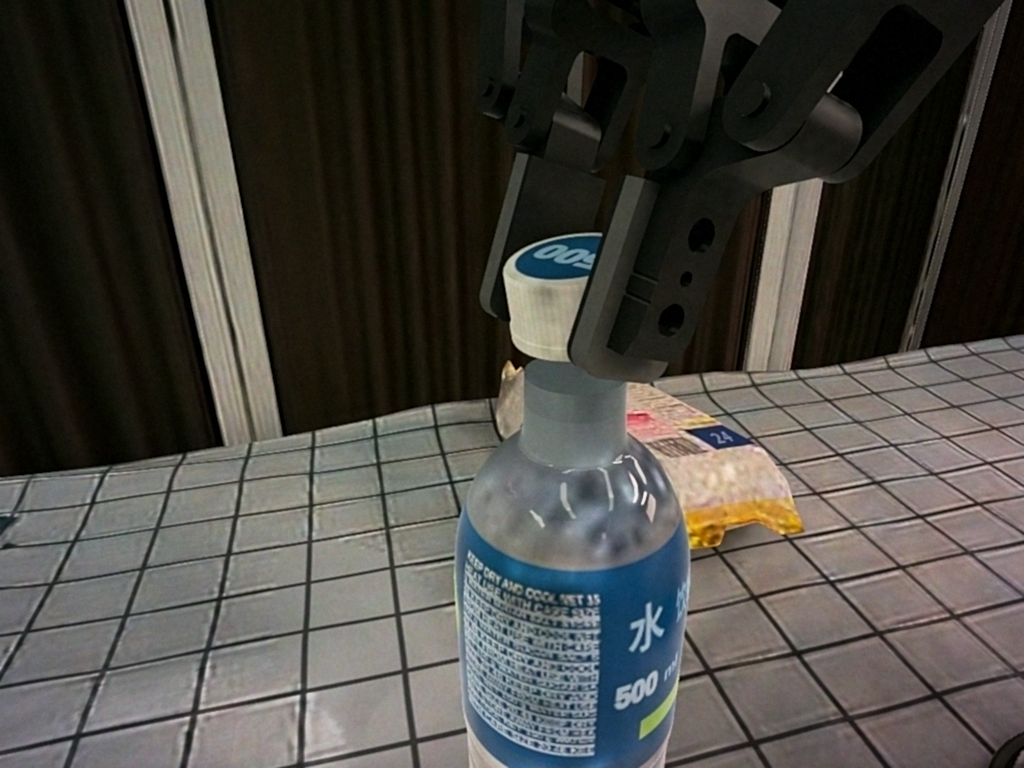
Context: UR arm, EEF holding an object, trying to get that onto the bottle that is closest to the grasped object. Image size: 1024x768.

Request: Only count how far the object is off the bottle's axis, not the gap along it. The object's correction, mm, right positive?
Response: -0.8 mm

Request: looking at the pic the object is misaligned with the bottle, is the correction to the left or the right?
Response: to the left

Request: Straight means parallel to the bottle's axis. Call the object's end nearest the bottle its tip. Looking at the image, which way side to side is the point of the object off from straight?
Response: Right

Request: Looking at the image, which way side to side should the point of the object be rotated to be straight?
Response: Left

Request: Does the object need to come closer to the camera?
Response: No.

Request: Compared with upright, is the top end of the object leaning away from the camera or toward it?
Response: toward

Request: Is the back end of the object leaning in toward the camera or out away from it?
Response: toward
